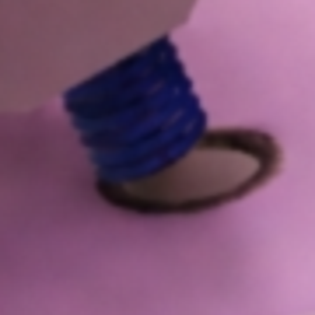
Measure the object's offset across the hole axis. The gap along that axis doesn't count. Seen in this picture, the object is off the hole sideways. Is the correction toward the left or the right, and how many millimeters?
Toward the right, 2.2 mm

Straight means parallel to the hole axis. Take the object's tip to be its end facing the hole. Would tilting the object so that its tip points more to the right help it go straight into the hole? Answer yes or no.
no

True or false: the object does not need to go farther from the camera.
False
